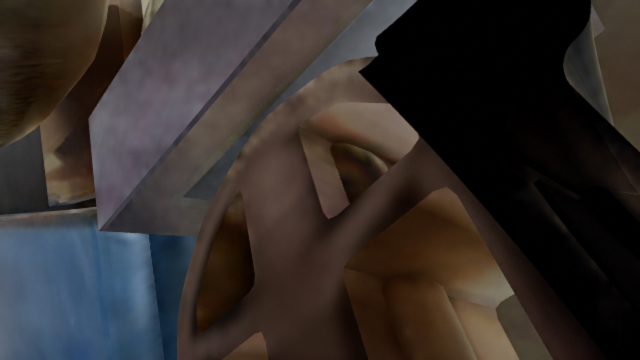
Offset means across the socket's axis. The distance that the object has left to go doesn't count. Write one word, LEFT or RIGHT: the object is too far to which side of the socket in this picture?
LEFT

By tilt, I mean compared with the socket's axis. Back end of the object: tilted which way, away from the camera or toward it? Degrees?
Toward the camera, 13°

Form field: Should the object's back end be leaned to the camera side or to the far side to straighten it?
The back end should be leaned 13° to the far side.

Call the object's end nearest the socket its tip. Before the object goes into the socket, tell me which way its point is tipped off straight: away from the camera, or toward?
Away
